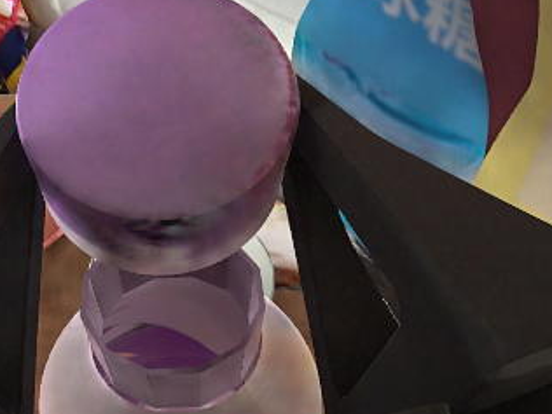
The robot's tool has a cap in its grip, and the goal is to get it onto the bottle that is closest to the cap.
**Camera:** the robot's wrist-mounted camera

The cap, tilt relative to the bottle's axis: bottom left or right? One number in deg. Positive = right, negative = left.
-1
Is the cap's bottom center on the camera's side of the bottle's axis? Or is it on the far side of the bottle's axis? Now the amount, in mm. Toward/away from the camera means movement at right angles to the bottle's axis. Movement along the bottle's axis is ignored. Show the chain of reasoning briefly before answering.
Bottom at (160, 158), bottle at (171, 293)
Gap along the axis ≈ 34.7 mm
Pushed straight on, it lands at (169, 252)
Its miss has a component of 41.9 px away from the camera
Scale that way ≈ 3.48 px/mm
Offset = 41.9 / 3.48 = 12.0 mm
Answer: Far side, 12.0 mm
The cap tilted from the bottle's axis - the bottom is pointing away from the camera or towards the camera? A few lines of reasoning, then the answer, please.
If it were straight, the cap would be seen about 43° from end-on
It's seen about 25° from end-on
Its upper end leans 43 - 25 = 18° towards the camera, so its bottom points away from the camera
Answer: Away
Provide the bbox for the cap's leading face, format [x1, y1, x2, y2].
[39, 59, 281, 275]
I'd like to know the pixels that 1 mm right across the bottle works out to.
4.4
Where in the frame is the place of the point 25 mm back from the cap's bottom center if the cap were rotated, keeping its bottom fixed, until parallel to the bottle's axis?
(152, 60)
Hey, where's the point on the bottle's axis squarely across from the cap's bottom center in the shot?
(163, 204)
